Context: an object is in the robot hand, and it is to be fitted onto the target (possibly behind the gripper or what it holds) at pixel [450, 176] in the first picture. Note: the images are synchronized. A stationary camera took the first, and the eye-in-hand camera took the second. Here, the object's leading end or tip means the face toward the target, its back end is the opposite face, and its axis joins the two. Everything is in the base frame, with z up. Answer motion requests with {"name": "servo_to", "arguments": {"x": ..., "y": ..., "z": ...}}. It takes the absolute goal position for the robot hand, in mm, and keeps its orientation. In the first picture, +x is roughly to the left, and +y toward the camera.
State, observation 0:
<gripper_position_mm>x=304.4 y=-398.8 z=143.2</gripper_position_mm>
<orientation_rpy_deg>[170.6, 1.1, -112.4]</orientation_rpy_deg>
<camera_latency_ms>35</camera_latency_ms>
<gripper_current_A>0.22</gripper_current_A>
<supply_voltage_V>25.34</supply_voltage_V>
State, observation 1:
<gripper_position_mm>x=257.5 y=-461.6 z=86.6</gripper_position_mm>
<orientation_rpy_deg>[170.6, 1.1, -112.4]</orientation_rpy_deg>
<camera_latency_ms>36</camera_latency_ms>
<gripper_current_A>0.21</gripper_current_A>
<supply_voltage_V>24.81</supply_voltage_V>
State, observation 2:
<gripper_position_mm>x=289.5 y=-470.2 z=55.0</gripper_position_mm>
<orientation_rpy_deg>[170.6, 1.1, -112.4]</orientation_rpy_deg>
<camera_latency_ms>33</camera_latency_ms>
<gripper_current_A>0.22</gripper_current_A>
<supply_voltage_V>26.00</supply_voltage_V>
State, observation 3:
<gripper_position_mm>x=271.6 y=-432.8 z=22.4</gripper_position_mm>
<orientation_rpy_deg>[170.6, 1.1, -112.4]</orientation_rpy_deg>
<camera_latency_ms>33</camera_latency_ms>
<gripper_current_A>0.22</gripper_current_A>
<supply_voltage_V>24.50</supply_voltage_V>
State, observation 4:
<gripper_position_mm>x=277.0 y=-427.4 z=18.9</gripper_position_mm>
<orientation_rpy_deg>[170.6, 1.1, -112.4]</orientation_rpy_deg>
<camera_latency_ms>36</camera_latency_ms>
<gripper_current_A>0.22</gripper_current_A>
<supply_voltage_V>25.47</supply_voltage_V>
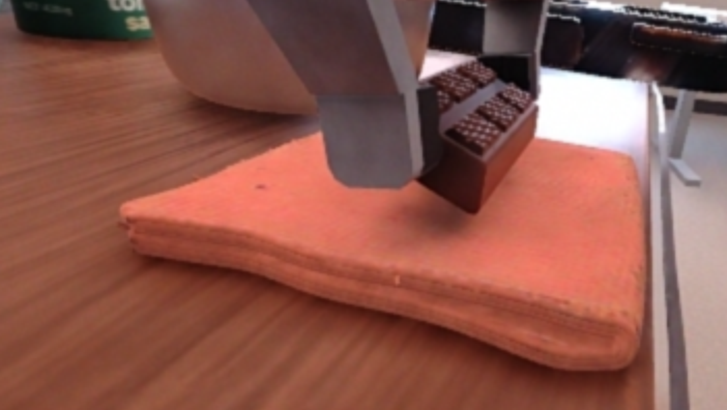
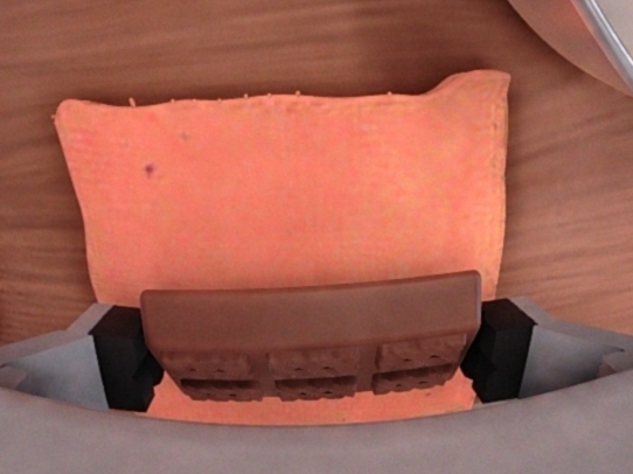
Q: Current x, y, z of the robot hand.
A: x=277.0 y=-427.4 z=18.9
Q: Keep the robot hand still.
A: {"name": "servo_to", "arguments": {"x": 277.0, "y": -427.4, "z": 18.9}}
